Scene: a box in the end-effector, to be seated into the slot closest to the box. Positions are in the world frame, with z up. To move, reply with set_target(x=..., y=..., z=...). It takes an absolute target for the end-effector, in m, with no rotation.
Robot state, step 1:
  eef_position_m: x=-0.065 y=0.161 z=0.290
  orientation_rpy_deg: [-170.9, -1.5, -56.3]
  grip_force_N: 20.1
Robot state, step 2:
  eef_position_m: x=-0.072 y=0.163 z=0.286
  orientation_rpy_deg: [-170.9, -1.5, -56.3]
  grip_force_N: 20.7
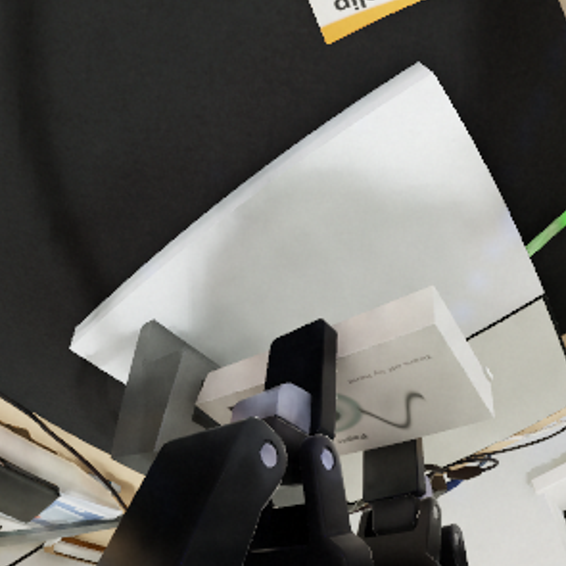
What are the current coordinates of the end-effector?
x=-0.072 y=0.163 z=0.286
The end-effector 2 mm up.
set_target(x=-0.072, y=0.163, z=0.288)
